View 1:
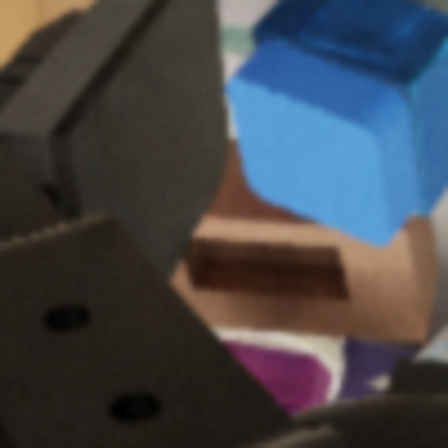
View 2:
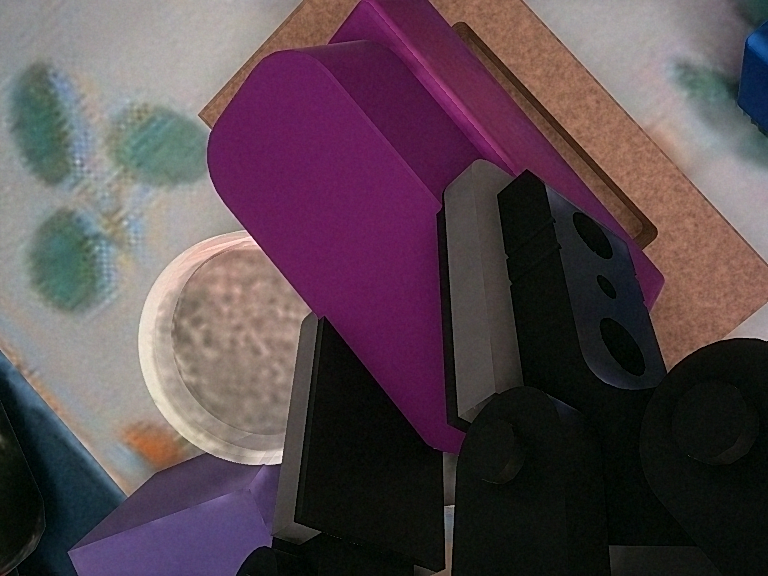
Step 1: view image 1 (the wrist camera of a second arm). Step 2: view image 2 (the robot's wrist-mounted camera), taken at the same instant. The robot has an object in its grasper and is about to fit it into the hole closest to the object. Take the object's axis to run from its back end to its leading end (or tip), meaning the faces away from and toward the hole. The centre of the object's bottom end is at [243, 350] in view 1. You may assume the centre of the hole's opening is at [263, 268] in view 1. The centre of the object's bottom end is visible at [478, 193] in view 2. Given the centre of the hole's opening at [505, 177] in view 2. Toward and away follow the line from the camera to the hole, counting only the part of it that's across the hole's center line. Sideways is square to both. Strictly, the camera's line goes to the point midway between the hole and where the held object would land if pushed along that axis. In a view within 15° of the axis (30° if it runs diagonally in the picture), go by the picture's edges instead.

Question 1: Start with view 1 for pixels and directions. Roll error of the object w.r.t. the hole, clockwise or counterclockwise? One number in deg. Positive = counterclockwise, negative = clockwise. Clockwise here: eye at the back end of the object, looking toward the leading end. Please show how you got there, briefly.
Across its leading end, its midline runs from [163, 336] to [325, 364]
Matched to the hole, that would run from [164, 336] to [325, 364]
So it's rolled about 2° clockwise
Answer: -2
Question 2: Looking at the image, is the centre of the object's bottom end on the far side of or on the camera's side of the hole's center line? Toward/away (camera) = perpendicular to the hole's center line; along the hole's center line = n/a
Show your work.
Leading end at [243, 350], hole at [263, 268]
Gap along the axis ≈ 34.5 mm
Pushed straight in, it lands at [261, 277]
Its miss has a component of 9.2 px away from the camera
Scale that way ≈ 1.56 px/mm
Offset = 9.2 / 1.56 = 5.9 mm
Answer: Far side
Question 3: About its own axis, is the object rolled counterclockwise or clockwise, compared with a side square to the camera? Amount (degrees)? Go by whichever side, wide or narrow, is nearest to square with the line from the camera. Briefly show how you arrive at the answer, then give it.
Across its leading end, its midline runs from [163, 336] to [325, 364]
Square to the camera, that would run from [159, 331] to [327, 369]
So it's rolled about 16° counterclockwise
Answer: Counterclockwise, 16°
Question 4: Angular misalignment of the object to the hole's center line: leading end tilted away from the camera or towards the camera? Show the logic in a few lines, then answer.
If it were straight, the object would be seen about 56° from end-on
It's seen about 80° from end-on
Its back end leans 80 - 56 = 24° away from the camera, so its leading end points towards the camera
Answer: Towards
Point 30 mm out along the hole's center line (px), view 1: [247, 332]
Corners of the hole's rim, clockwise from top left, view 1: [174, 235], [339, 246], [351, 300], [192, 289]
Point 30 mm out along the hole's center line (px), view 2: [508, 178]
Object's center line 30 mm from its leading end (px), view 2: [399, 243]
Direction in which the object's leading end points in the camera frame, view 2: [0.48, -0.34, 0.81]
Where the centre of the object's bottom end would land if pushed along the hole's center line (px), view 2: [481, 189]
